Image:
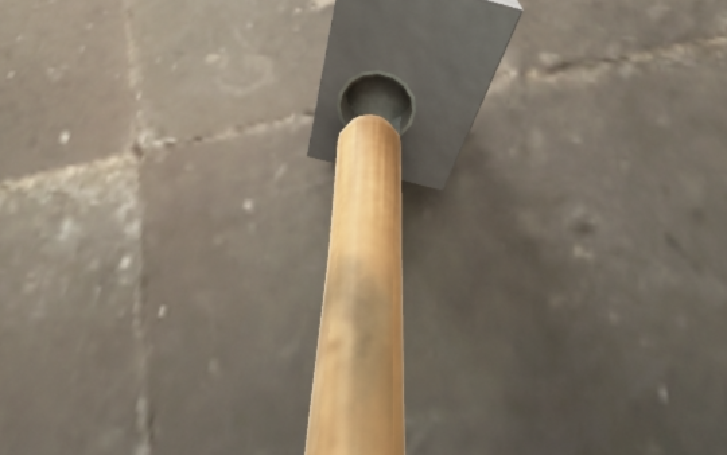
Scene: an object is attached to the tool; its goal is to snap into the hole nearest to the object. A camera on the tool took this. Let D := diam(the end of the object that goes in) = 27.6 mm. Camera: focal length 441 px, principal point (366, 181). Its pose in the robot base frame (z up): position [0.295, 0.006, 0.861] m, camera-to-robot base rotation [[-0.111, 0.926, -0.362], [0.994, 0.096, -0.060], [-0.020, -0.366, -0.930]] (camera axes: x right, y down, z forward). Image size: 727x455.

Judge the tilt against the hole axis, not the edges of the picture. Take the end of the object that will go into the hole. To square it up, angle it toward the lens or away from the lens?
Away from the lens
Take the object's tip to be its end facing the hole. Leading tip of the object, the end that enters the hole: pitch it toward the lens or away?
Away
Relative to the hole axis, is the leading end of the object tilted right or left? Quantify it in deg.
left, 8 deg
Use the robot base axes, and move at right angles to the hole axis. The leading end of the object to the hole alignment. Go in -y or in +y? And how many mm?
+y, 2.2 mm
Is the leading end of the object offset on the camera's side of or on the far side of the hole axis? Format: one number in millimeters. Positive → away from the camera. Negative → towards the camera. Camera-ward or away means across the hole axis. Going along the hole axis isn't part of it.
11.2
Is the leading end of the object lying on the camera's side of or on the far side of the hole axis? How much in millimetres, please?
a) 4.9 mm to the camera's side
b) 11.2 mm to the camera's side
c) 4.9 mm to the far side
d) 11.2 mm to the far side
d
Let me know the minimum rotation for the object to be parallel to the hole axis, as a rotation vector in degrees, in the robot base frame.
[3, -10, -6]
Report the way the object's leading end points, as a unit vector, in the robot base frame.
[-0.93, -0.11, -0.36]
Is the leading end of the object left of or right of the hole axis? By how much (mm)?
left, 0.9 mm
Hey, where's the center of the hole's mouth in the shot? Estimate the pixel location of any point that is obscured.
(375, 108)
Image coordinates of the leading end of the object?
(369, 133)
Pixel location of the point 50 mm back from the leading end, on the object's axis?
(369, 221)
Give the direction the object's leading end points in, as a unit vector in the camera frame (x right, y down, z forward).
[0.00, -0.74, 0.67]
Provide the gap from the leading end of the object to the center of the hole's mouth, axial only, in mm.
3.8 mm
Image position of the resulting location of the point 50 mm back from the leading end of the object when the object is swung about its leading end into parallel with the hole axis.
(355, 203)
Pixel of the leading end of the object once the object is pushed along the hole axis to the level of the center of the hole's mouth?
(369, 129)
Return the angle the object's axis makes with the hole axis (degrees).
12 deg
